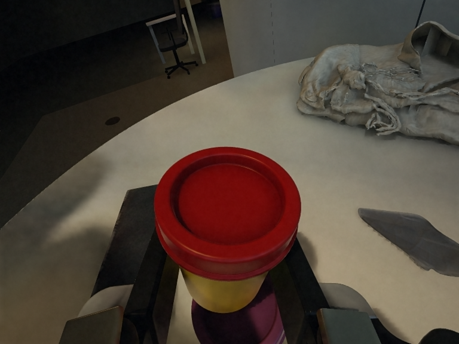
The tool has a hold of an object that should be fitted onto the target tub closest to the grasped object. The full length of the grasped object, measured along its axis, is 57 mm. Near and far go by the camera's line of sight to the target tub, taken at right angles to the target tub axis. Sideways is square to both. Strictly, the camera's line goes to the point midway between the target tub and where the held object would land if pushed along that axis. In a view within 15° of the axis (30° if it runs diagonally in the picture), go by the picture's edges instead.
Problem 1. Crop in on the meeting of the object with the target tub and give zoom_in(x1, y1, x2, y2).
zoom_in(50, 94, 300, 344)
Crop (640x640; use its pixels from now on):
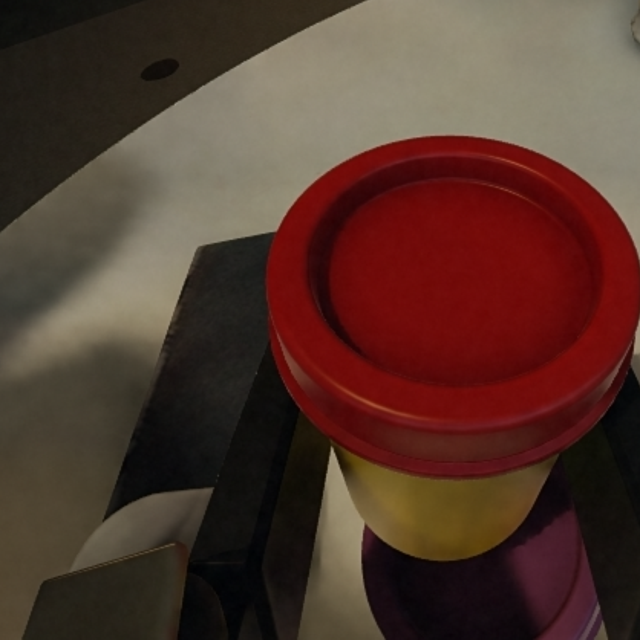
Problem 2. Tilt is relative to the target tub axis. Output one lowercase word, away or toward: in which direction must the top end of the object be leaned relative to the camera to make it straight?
away
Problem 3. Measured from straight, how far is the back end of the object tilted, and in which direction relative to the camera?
8°, toward the camera
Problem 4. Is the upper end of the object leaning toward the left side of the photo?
No
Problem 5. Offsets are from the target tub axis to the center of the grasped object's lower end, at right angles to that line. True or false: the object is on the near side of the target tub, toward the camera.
False
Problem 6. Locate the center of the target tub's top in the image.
[478, 530]
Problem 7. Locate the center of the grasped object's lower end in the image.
[444, 449]
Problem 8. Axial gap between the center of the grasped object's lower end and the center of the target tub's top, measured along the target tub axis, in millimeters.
16 mm
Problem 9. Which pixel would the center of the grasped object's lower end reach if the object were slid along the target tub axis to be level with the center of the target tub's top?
[461, 482]
